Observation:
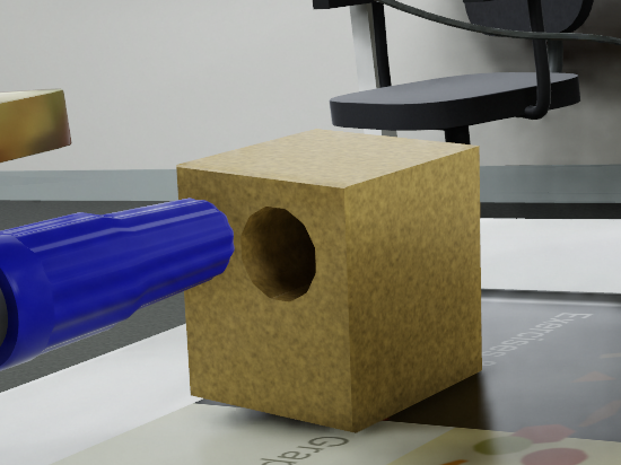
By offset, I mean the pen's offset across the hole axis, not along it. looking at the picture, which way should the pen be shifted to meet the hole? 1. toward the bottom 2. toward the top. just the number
1
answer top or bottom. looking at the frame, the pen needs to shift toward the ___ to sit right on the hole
bottom
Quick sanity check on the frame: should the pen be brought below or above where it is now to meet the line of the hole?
Below
